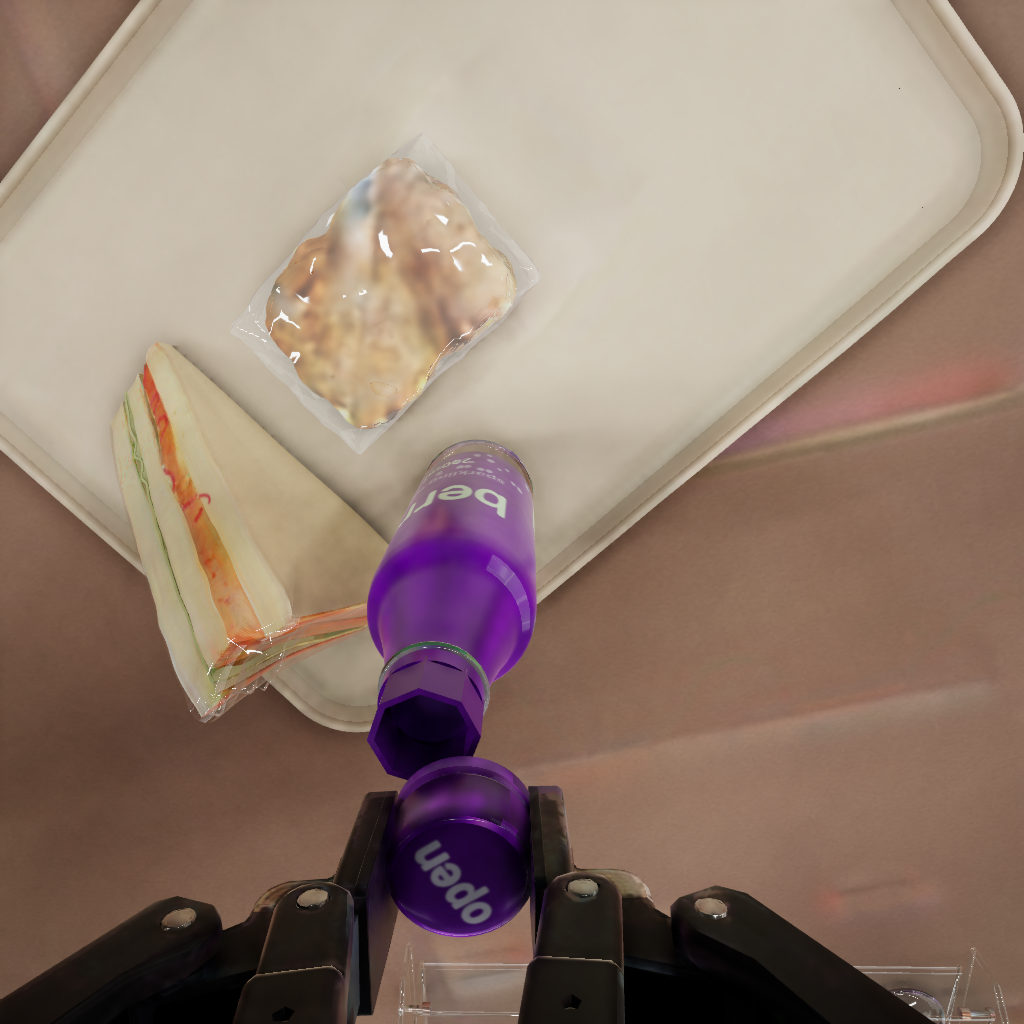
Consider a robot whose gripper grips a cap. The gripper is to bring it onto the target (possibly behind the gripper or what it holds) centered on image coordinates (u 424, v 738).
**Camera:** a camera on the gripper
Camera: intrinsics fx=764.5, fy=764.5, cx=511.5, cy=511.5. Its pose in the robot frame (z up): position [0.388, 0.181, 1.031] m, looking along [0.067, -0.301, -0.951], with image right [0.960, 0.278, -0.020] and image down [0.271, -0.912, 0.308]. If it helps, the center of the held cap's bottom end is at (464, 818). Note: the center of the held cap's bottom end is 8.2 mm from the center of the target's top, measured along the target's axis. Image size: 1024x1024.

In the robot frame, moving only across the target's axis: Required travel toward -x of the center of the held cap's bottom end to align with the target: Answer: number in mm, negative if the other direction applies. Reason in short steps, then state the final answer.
Move to the right ≈ -11.1 mm, along [0.99, 0.12, 0.00]
Move further from the camera ≈ -11.7 mm, along [0.12, -0.99, 0.00]
x: -11.1 × 0.99 + -11.7 × 0.12 = -12.4 mm
Answer: 12.4
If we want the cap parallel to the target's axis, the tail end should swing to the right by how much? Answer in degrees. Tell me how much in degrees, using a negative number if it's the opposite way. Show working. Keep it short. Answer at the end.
Leading end at (464, 818)
10 mm back along its center line: (461, 852)
If it were straight, that would be at (460, 854)
The difference has a component of 0.9 px to the right
At about 5.16 px/mm, that's 0.9 / 5.16 = 0.2 mm
Its tail end leans asin(0.2 / 10) = 1° that way, so its leading end points to the left
Answer: -1
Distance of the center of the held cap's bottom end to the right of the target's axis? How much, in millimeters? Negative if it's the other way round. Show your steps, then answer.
Leading end at (464, 818), target at (424, 738)
Gap along the axis ≈ 8.2 mm
Pushed straight on, it lands at (467, 792)
Its miss has a component of 51.8 px to the right
Scale that way ≈ 4.68 px/mm
Offset = 51.8 / 4.68 = 11.1 mm
Answer: 11.1
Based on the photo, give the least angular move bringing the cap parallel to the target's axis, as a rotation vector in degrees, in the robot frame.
[3, -1, 0]
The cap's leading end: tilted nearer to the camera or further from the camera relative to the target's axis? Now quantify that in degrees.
further, 3°
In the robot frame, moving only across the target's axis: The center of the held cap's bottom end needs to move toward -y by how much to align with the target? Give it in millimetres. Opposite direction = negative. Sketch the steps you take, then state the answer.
Move to the right ≈ -11.1 mm, along [0.99, 0.12, 0.00]
Move further from the camera ≈ -11.7 mm, along [0.12, -0.99, 0.00]
y: -11.1 × 0.12 + -11.7 × -0.99 = 10.3 mm
Answer: -10.3
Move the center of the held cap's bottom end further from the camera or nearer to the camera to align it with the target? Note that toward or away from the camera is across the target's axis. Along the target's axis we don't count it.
nearer
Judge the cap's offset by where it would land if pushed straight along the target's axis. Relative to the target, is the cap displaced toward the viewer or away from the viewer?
Away from the viewer
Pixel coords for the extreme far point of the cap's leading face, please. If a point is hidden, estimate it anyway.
(454, 877)
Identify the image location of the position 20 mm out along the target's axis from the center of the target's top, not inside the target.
(410, 801)
